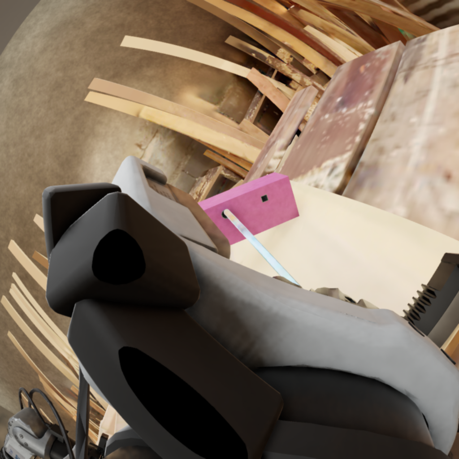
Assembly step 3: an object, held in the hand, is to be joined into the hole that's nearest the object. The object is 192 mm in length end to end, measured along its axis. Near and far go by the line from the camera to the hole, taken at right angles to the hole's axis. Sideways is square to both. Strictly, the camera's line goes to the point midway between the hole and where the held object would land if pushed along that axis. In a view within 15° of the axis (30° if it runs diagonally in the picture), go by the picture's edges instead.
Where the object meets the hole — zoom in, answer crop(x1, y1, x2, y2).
crop(180, 170, 280, 270)
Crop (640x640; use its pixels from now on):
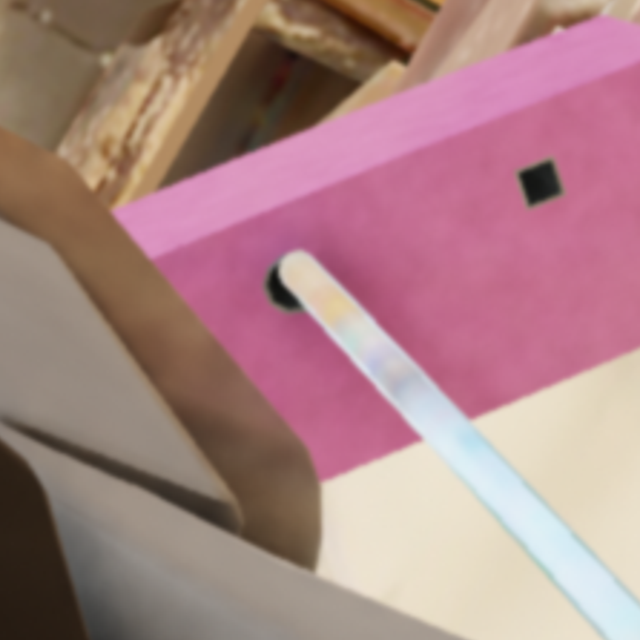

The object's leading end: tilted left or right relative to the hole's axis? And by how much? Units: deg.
left, 6°

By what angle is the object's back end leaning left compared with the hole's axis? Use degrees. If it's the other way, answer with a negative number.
-6

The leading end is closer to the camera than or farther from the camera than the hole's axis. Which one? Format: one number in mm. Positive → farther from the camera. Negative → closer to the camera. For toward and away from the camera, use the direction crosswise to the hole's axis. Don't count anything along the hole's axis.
-3.4

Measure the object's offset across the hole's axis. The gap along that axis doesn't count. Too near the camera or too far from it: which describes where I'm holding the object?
Too near the camera.

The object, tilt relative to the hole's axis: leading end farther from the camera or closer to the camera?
closer

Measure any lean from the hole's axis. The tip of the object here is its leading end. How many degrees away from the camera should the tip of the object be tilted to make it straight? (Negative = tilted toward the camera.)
11°

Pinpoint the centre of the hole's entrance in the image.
(295, 283)

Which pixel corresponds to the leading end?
(293, 265)

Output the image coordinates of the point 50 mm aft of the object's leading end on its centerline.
(411, 392)

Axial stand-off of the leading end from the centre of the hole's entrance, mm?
1.5 mm

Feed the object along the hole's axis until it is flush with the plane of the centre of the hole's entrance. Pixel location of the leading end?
(292, 263)
